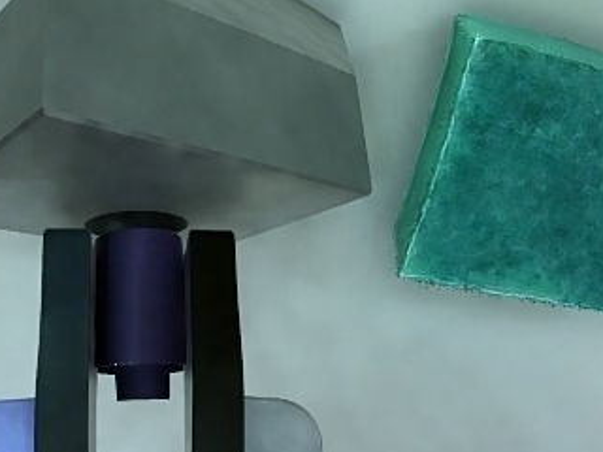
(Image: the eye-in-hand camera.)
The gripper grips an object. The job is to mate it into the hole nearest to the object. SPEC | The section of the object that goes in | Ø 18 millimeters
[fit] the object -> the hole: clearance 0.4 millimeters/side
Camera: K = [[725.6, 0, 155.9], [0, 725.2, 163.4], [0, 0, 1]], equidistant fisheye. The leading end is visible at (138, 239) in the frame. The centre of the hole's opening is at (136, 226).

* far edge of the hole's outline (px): (136, 239)
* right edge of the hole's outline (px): (188, 224)
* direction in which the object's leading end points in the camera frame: [-0.04, -0.93, 0.37]
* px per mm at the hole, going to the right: 5.6
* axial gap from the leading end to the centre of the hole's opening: 3.2 mm
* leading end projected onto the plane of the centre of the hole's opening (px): (137, 222)
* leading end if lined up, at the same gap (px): (136, 243)
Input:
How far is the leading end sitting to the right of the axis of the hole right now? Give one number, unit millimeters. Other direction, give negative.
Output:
0.3
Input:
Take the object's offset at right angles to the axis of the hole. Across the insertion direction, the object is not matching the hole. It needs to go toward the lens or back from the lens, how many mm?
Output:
Back from the lens, 2.3 mm.
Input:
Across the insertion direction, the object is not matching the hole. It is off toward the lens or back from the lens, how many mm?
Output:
Toward the lens, 2.3 mm.
